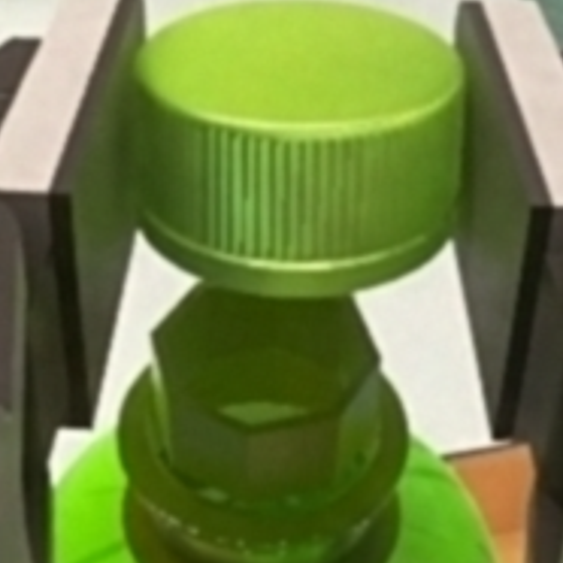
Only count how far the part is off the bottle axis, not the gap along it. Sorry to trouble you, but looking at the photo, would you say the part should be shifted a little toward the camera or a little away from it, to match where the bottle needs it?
away

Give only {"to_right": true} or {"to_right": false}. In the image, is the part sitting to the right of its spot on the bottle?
{"to_right": true}

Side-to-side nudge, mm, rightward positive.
-2.6 mm

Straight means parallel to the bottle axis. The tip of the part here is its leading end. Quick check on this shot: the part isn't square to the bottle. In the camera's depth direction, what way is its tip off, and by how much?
Toward the camera, 10°

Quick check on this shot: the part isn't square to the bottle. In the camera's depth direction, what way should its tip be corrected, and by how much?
Away from the camera, 10°

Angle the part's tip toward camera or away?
away
